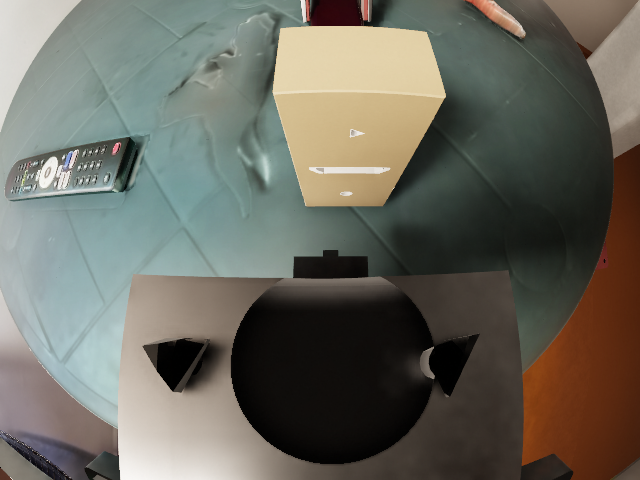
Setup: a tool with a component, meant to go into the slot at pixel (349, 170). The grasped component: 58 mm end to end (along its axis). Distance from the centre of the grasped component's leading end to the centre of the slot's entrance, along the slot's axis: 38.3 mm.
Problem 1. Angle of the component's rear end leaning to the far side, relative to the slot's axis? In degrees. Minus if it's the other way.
-9.8
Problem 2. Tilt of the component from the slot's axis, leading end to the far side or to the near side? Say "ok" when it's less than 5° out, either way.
far side
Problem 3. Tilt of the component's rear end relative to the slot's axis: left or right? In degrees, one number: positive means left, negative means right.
-0.2
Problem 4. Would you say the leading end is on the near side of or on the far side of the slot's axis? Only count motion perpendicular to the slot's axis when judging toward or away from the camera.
near side
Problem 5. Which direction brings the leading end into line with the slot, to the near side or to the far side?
far side
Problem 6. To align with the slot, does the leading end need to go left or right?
right
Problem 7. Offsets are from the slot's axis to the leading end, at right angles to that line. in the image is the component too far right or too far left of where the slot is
too far left
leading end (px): (330, 250)
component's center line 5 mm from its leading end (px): (330, 262)
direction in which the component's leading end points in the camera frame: [0.01, -0.94, 0.34]
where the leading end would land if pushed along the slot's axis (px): (329, 162)
